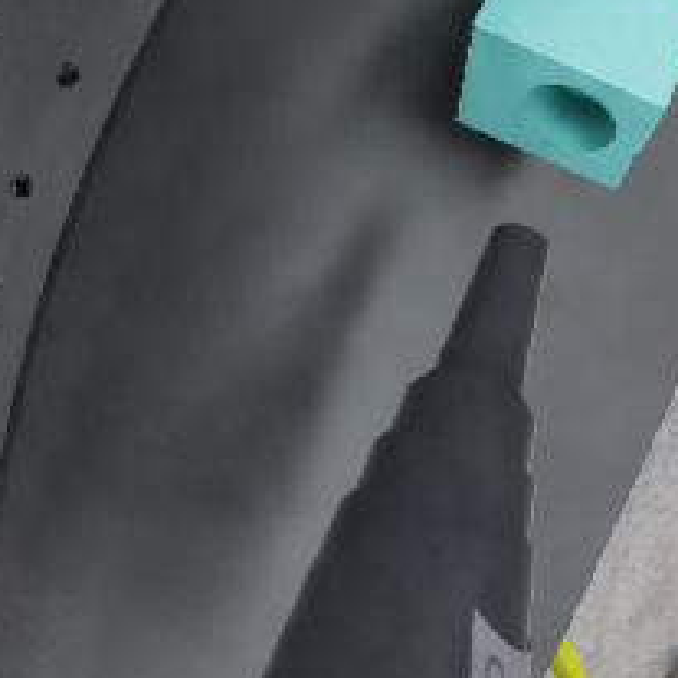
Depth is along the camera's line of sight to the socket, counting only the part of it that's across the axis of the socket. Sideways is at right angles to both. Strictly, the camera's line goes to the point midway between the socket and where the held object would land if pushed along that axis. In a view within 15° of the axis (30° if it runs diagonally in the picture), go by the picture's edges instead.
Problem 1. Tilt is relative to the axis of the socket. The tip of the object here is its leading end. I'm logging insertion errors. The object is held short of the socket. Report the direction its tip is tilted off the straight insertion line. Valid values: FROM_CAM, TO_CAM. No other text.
FROM_CAM

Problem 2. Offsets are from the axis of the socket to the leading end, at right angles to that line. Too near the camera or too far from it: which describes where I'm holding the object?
Too far from it.

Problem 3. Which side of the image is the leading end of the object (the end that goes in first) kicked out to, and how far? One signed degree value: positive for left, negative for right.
5°
